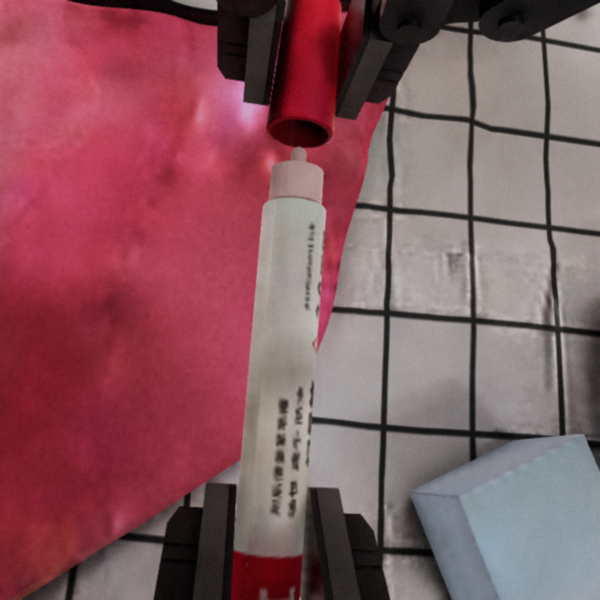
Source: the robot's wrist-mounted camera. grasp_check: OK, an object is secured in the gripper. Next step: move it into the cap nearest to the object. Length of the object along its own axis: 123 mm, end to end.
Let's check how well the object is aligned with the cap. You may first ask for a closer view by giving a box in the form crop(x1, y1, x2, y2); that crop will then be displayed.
crop(150, 100, 400, 350)
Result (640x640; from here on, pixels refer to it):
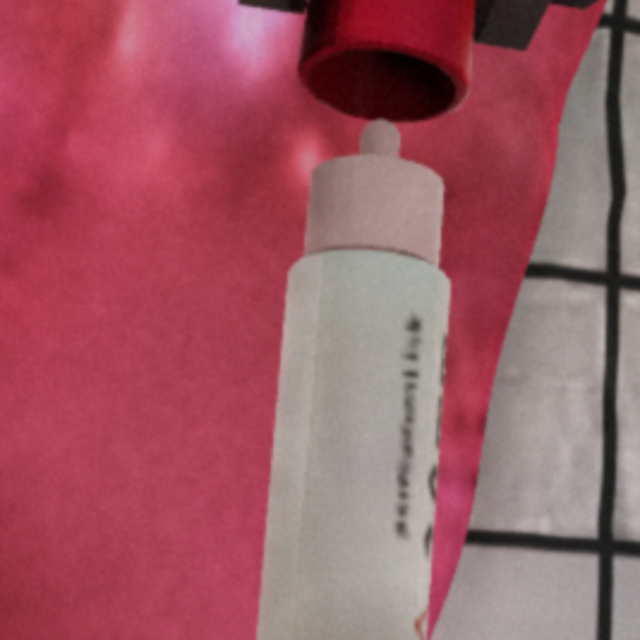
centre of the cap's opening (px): (382, 86)
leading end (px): (382, 120)
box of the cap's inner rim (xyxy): [310, 49, 455, 120]
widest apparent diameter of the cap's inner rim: 147 px
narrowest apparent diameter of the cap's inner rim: 69 px
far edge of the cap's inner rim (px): (379, 119)
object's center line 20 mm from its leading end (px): (366, 324)
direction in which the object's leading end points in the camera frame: [0.07, -0.98, 0.19]
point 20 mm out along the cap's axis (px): (361, 284)
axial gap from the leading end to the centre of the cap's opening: 3.5 mm
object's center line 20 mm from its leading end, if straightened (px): (360, 321)
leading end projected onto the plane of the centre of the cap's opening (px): (385, 86)
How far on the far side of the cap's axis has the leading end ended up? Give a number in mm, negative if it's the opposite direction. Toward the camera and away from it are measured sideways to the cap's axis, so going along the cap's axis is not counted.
-0.1
